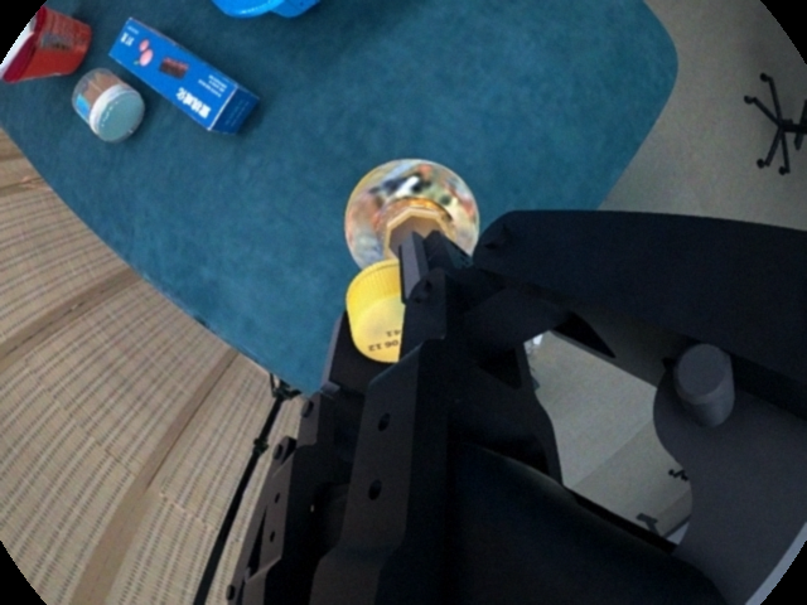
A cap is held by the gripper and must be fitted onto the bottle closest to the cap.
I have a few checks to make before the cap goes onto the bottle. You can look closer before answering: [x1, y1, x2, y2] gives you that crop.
[290, 170, 540, 420]
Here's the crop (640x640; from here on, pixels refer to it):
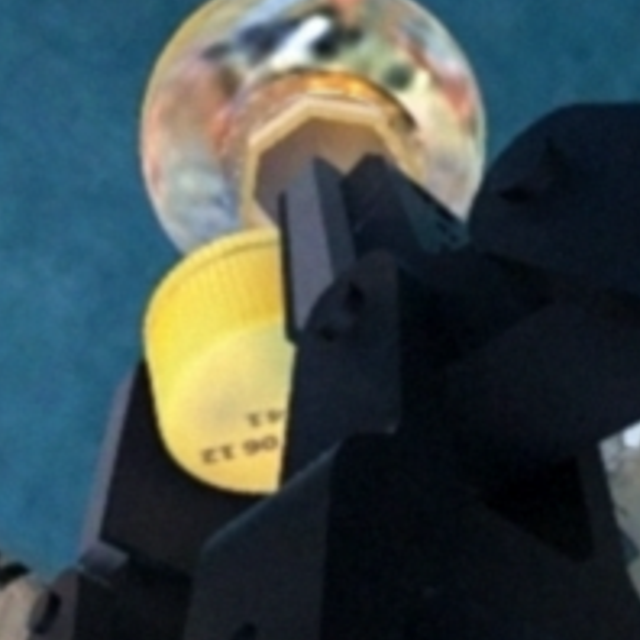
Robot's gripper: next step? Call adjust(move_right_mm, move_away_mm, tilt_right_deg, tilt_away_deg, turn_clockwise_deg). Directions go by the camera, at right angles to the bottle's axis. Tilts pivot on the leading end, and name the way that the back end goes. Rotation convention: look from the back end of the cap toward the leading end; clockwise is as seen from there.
adjust(10.5, -14.8, -10, -20, 0)
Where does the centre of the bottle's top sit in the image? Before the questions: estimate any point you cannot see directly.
(331, 196)
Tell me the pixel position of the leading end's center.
(261, 325)
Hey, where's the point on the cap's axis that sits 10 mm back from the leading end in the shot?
(276, 377)
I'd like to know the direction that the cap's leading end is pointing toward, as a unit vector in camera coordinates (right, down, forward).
[-0.22, -0.65, 0.73]
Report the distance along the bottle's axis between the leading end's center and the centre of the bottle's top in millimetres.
Unclear from nearly end-on: probably 1 to 13 mm. A side view would help.
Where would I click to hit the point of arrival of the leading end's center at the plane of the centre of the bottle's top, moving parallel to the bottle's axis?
(262, 305)
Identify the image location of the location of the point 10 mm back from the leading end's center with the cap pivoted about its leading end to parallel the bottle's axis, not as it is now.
(259, 355)
